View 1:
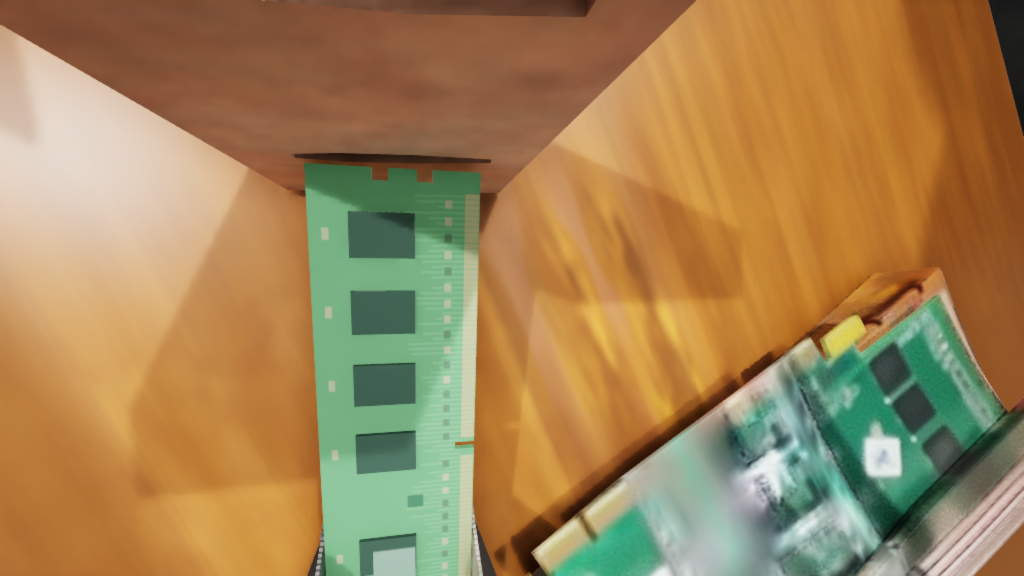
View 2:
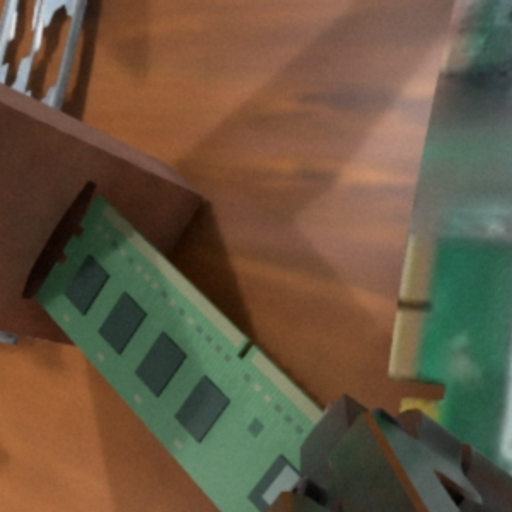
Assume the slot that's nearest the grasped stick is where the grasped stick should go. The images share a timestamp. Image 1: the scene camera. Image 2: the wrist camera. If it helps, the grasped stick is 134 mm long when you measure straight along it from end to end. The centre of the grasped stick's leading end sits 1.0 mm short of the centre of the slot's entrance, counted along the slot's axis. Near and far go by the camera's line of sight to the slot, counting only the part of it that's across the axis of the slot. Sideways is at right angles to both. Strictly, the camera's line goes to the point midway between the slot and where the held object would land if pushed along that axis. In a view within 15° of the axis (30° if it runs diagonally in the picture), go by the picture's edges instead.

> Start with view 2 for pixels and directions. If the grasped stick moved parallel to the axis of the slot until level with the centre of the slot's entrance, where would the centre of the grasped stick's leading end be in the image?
(65, 244)

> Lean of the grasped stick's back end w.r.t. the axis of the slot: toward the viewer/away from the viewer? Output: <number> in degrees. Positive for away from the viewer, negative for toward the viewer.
9

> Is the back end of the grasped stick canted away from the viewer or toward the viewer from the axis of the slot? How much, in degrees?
Away, 9 degrees

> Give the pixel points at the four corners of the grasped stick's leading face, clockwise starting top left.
(97, 194), (101, 195), (37, 297), (33, 296)

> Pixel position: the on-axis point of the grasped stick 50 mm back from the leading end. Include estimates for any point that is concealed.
(194, 386)

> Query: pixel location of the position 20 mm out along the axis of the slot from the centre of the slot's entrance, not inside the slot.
(98, 288)

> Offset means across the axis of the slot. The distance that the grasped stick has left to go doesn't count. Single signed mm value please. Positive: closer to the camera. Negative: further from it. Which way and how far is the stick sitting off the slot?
-1.9

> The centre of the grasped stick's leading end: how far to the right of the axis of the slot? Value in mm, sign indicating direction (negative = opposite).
0.7

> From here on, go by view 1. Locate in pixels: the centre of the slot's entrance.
(396, 159)

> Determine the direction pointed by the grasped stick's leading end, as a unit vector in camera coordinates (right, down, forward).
[0.05, -0.98, -0.19]

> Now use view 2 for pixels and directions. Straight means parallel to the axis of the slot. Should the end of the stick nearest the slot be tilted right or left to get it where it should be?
right

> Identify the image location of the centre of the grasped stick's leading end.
(66, 247)

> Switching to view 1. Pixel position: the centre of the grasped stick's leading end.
(396, 167)

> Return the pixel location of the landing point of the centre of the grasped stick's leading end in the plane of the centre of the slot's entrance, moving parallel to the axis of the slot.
(396, 161)

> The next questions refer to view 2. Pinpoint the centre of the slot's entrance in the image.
(58, 242)

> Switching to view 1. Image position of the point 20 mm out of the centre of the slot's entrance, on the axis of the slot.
(400, 274)
